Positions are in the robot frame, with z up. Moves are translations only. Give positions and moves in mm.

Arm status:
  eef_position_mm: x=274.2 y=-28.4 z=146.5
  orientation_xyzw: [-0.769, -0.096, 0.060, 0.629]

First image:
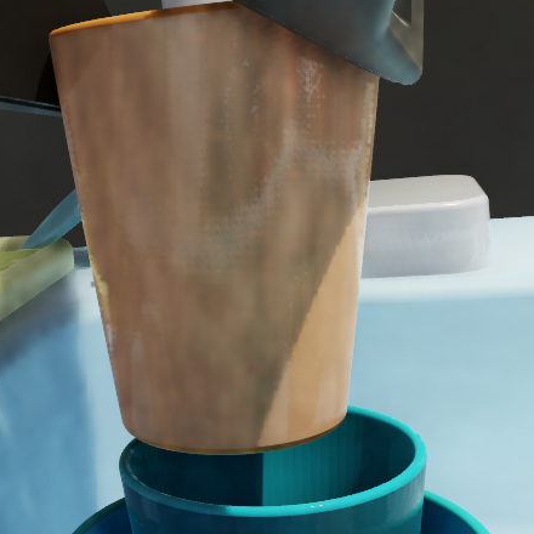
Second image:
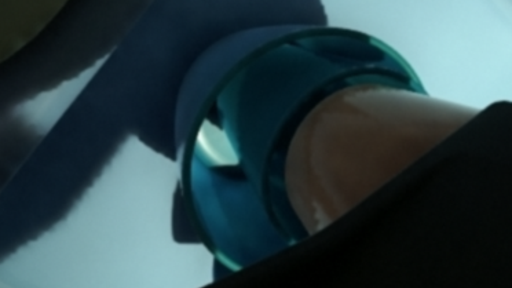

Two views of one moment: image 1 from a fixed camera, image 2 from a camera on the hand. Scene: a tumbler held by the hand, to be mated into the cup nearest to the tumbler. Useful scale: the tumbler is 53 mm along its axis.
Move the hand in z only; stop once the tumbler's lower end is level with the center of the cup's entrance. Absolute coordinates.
x=274.2 y=-28.4 z=142.6
